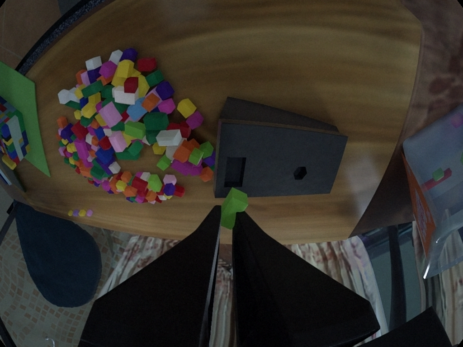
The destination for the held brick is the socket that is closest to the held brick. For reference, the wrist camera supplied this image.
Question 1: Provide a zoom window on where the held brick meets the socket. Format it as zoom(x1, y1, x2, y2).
zoom(160, 130, 270, 240)
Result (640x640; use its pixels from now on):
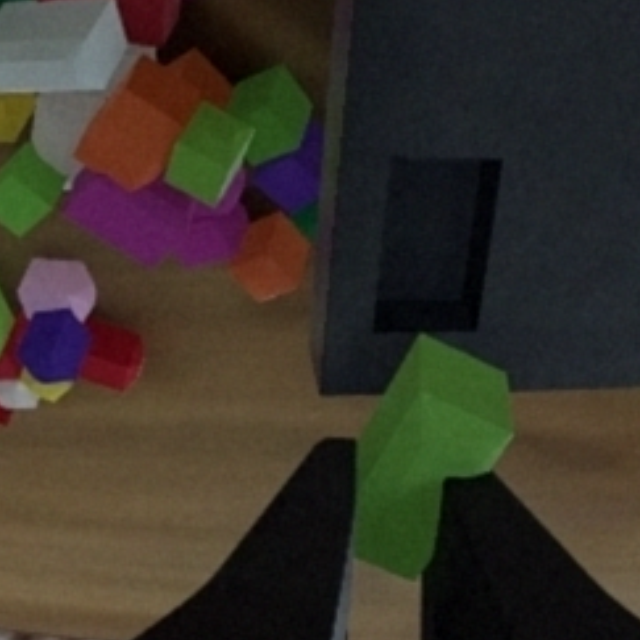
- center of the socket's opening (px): (436, 248)
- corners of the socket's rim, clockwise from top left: (390, 156), (503, 159), (477, 332), (372, 333)
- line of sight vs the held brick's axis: 31 degrees
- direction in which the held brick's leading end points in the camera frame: [0.01, -0.38, 0.93]
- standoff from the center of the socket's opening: 20 mm
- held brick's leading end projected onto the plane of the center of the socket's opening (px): (377, 311)
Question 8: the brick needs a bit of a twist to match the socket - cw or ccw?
ccw
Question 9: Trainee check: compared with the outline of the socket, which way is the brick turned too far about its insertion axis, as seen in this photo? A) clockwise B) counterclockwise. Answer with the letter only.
A
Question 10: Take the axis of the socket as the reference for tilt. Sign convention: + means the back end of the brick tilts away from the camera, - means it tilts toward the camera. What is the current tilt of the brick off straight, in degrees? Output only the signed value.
-9
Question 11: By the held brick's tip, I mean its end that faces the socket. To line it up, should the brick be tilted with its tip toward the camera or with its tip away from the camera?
Tilt it 9° with its tip toward the camera.
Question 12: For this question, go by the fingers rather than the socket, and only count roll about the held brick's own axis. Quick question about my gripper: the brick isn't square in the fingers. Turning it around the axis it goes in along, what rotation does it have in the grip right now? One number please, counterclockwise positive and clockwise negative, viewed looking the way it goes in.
-23°
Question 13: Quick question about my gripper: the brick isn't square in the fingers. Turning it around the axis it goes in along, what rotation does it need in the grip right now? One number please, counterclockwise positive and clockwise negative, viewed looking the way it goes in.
23°
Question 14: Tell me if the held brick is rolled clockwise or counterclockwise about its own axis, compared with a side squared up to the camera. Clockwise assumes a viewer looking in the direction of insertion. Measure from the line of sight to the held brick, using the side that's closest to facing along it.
clockwise
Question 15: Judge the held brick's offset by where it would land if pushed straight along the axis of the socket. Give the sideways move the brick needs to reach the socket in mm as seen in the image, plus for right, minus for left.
+8 mm
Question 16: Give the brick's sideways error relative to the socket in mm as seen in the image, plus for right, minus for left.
-8 mm
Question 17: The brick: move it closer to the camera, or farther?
Closer
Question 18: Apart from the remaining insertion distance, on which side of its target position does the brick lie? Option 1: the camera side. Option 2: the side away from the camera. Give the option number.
2
